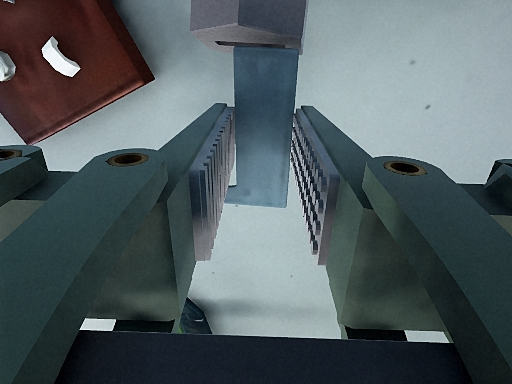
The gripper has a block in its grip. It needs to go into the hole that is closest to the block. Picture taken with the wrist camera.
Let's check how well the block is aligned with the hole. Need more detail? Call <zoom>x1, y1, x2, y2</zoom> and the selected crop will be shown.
<zoom>100, 0, 410, 310</zoom>
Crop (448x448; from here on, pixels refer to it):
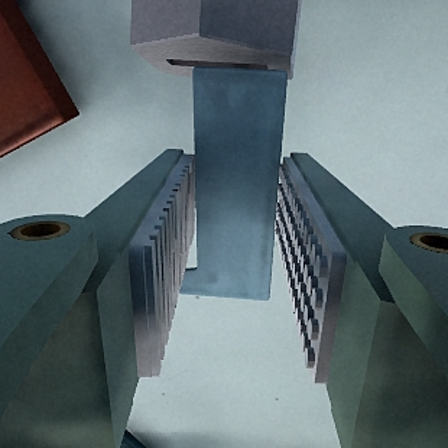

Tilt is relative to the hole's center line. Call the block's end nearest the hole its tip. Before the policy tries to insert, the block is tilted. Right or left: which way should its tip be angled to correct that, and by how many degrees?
Right, 2 degrees

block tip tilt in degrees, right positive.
-2

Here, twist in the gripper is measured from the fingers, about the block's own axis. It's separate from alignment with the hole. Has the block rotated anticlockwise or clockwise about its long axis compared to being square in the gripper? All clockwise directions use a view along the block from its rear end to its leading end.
anticlockwise

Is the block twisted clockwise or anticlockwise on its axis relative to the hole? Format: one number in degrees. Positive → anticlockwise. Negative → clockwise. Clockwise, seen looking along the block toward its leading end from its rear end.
-6

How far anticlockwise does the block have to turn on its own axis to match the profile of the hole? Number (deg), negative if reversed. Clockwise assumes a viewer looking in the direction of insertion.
6

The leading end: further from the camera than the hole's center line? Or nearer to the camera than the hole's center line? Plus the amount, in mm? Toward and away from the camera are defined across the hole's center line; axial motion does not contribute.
nearer, 15.2 mm

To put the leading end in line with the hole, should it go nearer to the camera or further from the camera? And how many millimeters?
further, 15.2 mm

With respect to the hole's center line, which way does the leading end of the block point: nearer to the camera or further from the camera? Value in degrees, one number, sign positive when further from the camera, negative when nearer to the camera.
-18

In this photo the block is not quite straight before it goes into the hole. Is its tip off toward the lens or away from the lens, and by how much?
Toward the lens, 18°

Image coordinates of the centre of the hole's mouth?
(217, 65)

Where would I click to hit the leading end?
(240, 67)

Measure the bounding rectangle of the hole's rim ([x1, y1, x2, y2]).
[164, 58, 268, 70]

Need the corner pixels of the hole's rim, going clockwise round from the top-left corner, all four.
(164, 58), (267, 64), (268, 70), (170, 65)

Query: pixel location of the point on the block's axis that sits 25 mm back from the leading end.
(233, 170)

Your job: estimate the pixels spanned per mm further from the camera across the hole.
1.0

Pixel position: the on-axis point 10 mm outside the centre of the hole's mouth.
(214, 104)

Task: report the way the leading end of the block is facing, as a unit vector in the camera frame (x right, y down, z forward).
[0.06, -0.86, -0.50]

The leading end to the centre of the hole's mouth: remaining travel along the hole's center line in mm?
3.6 mm

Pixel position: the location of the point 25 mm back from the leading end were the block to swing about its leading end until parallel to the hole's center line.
(230, 174)

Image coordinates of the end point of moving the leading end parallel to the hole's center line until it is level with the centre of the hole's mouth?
(241, 50)
